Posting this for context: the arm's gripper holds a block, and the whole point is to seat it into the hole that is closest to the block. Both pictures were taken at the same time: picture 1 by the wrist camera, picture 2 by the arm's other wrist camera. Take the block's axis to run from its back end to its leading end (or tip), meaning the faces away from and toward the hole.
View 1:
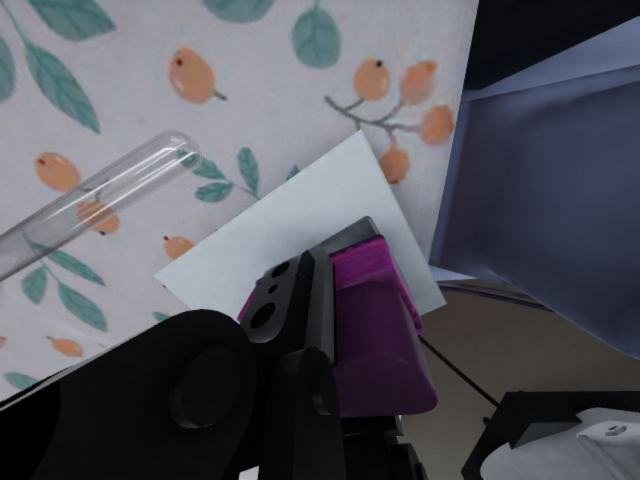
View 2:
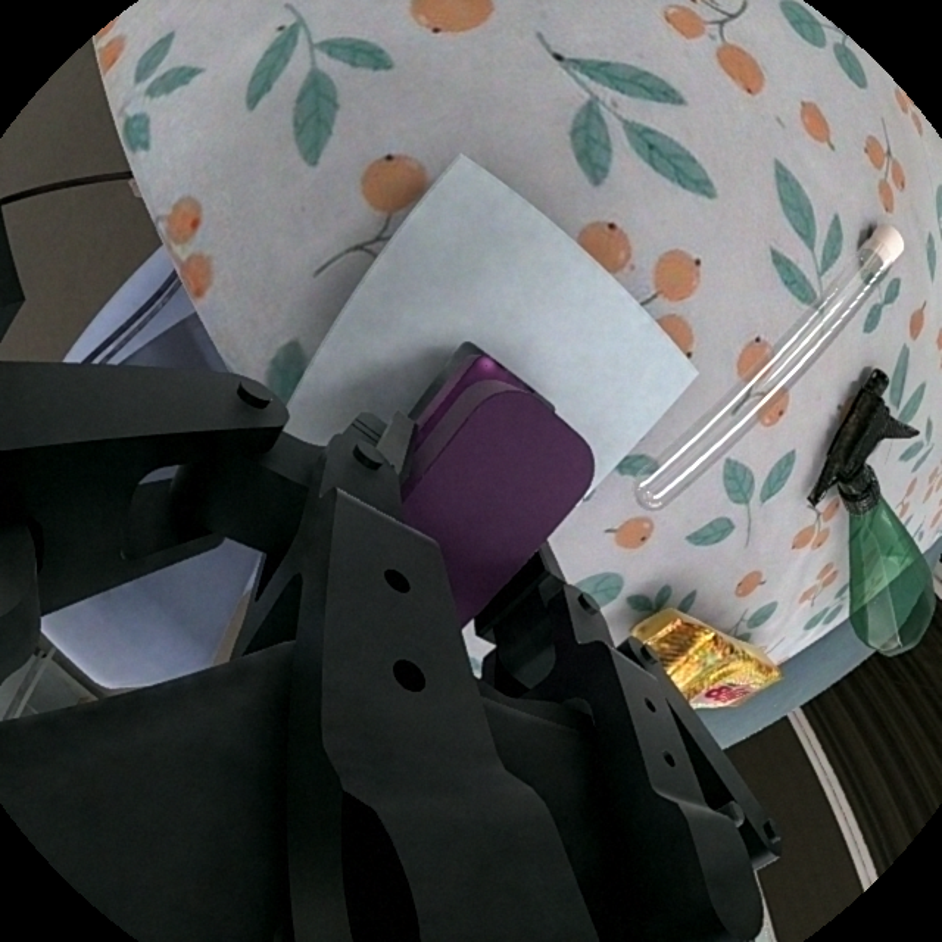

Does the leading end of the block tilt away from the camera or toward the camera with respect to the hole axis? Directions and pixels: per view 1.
toward
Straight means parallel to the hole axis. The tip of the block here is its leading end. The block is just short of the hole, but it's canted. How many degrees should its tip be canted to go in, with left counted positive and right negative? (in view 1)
+8°
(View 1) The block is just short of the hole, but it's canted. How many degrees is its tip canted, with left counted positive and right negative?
-8°
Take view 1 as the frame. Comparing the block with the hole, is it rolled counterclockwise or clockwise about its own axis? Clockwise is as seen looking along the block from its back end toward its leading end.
clockwise
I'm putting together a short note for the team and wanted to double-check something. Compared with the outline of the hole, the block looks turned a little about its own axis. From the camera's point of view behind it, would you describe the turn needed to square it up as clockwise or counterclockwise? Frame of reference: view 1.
Counterclockwise
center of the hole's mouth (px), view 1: [326, 277]
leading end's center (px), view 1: [327, 287]
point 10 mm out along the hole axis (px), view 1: [327, 289]
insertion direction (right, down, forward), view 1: [0.00, -0.37, 0.93]
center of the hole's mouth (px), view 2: [446, 458]
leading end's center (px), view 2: [446, 475]
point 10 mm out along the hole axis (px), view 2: [446, 474]
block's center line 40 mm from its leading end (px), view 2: [461, 540]
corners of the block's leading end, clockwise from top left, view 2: [471, 350], [557, 422], [426, 579], [339, 525]
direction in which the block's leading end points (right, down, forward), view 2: [-0.13, -0.31, 0.94]
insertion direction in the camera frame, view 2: [-0.07, -0.49, 0.87]
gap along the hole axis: 9.3 mm
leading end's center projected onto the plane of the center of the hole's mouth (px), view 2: [445, 459]
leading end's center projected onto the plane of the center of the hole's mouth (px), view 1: [327, 276]
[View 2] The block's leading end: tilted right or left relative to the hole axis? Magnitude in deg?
left, 4°
